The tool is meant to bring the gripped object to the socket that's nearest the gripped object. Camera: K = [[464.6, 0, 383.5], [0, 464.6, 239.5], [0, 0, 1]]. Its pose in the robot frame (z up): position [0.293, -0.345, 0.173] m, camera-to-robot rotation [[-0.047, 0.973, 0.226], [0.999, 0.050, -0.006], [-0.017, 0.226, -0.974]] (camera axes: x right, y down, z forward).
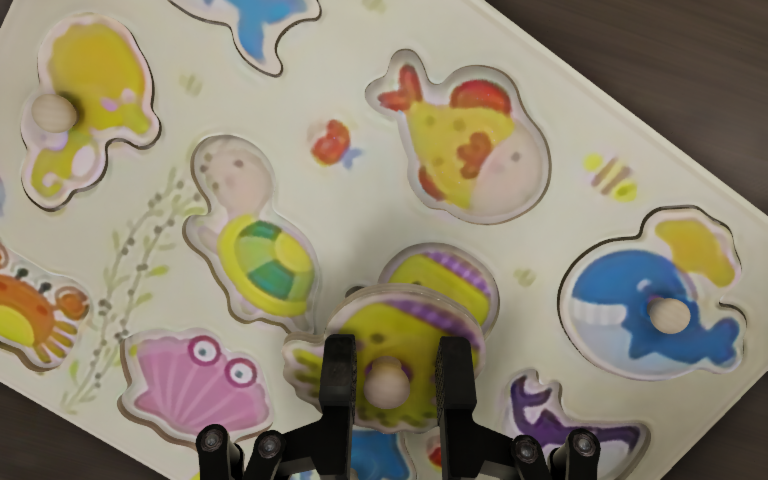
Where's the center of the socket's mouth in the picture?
[423, 320]
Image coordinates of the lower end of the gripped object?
[385, 364]
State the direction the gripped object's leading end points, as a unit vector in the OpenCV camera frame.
[0.01, -0.52, 0.85]
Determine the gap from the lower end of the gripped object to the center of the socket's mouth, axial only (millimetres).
40.2 mm
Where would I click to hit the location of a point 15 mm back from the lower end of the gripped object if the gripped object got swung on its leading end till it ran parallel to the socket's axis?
[385, 392]
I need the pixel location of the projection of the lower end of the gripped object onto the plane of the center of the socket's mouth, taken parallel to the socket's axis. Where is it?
[387, 313]
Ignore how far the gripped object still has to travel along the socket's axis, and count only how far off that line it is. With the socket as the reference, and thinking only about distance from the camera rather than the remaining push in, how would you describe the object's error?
Closer to the camera than the target
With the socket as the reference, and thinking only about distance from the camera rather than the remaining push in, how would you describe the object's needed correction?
Further from the camera
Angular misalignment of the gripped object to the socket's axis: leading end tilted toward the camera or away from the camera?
Toward
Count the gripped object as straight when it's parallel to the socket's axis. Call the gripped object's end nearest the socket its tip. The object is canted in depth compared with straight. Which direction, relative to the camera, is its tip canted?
Toward the camera
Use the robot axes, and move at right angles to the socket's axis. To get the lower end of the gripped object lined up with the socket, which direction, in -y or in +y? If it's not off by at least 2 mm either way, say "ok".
+y
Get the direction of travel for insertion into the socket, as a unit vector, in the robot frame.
[0.00, 0.00, -1.00]
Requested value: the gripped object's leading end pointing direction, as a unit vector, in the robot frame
[-0.31, -0.02, -0.95]
